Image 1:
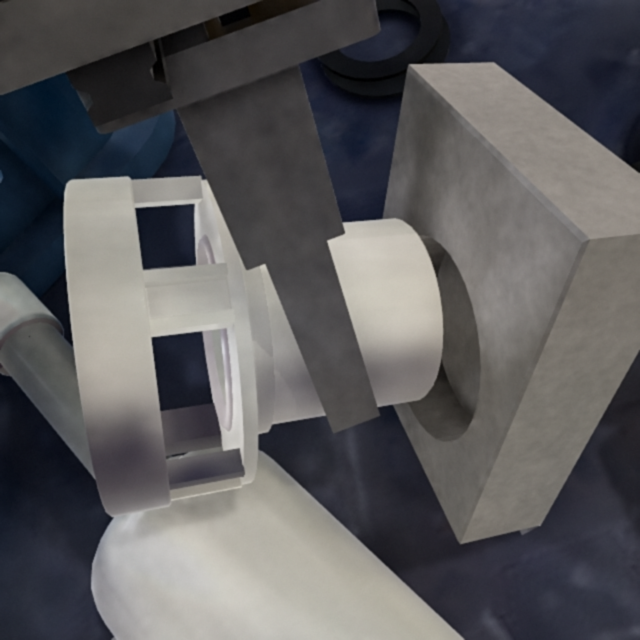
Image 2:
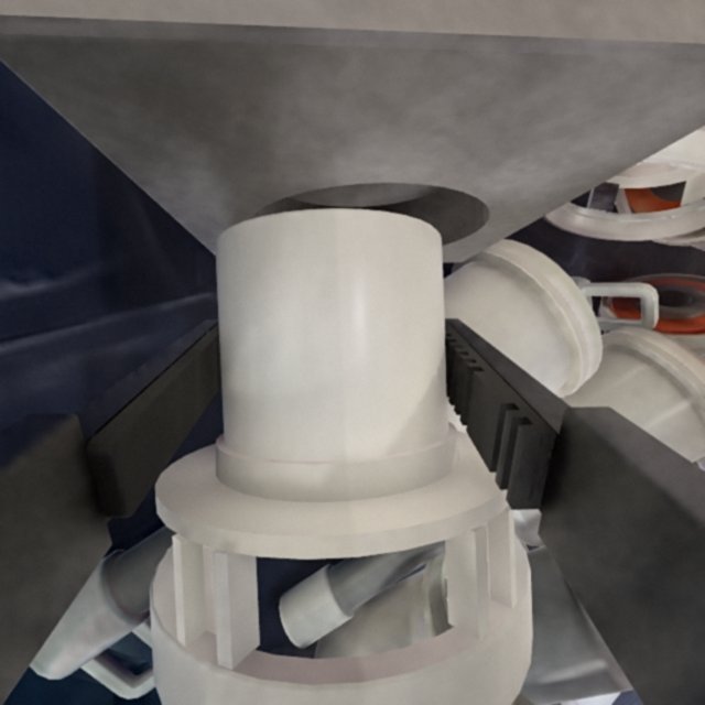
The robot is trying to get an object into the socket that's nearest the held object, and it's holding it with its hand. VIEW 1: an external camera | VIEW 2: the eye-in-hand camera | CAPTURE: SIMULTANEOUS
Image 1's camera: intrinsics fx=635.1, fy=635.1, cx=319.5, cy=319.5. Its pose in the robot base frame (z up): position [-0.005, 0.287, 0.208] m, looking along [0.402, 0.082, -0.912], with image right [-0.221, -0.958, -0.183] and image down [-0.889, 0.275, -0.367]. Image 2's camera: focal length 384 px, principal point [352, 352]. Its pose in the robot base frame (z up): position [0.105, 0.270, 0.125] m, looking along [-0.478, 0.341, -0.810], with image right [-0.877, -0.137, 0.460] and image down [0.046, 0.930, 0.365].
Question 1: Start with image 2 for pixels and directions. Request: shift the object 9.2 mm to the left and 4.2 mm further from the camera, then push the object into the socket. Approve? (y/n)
No. That move goes the wrong way. Shift the object 9.2 mm to the right and 4.2 mm further from the camera. Then guide it straight in.
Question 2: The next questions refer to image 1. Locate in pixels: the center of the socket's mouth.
[427, 338]
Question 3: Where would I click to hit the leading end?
[402, 310]
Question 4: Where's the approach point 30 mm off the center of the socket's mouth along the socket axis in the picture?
[325, 353]
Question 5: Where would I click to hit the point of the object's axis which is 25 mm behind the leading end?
[318, 320]
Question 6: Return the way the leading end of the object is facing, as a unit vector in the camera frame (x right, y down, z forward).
[0.96, -0.12, 0.26]
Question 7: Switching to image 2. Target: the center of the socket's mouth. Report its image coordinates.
[367, 231]
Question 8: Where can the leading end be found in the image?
[330, 246]
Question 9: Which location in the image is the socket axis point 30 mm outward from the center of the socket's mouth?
[371, 351]
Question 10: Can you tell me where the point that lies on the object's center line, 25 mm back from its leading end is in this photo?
[334, 351]
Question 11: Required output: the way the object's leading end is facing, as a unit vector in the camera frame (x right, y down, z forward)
[-0.04, -1.00, -0.02]
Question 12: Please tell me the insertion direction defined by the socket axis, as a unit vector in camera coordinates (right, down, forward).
[-0.04, -1.00, -0.02]
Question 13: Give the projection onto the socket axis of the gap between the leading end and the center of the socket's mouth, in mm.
4.5
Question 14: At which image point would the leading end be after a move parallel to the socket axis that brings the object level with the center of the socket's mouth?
[329, 227]
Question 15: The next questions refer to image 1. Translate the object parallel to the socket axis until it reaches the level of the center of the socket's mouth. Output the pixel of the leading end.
[416, 308]
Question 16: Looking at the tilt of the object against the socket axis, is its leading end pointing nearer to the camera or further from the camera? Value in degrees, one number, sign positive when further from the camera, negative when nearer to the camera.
0
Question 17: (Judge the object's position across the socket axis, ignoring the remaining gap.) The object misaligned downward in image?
No
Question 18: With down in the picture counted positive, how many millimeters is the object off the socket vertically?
-9.0 mm
